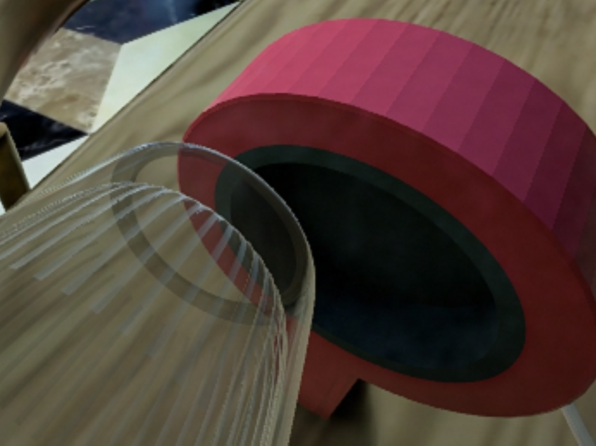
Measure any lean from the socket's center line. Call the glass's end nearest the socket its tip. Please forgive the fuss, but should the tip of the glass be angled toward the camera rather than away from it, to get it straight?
Yes

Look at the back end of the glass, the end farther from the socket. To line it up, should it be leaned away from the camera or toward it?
Away

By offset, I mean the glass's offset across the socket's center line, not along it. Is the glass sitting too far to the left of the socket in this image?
Yes

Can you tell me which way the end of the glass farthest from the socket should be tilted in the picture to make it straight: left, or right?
Left

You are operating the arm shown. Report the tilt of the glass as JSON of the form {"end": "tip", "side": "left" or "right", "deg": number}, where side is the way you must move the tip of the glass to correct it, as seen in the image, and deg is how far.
{"end": "tip", "side": "right", "deg": 3}
